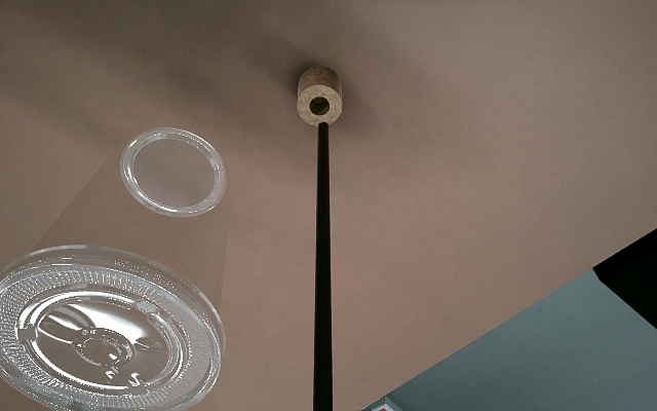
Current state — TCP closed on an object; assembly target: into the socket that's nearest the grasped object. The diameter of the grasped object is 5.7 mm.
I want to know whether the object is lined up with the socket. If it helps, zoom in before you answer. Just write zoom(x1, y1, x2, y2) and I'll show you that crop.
zoom(280, 50, 390, 160)
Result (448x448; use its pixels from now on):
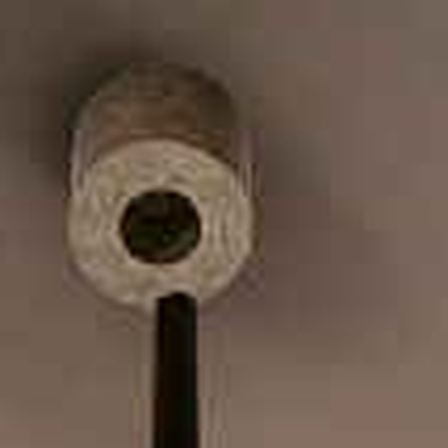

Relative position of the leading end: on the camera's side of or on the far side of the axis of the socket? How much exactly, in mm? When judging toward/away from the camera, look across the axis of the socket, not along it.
4.1 mm to the far side

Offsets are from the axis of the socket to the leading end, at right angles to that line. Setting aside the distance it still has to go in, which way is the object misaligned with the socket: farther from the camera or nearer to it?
Farther
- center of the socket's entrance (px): [160, 228]
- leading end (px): [175, 310]
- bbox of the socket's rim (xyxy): [118, 189, 202, 266]
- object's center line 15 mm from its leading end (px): [175, 372]
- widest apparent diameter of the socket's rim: 84 px
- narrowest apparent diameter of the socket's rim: 77 px
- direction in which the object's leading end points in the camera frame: [-0.01, -0.61, 0.79]
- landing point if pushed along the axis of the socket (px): [175, 256]
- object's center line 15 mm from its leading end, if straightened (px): [175, 368]
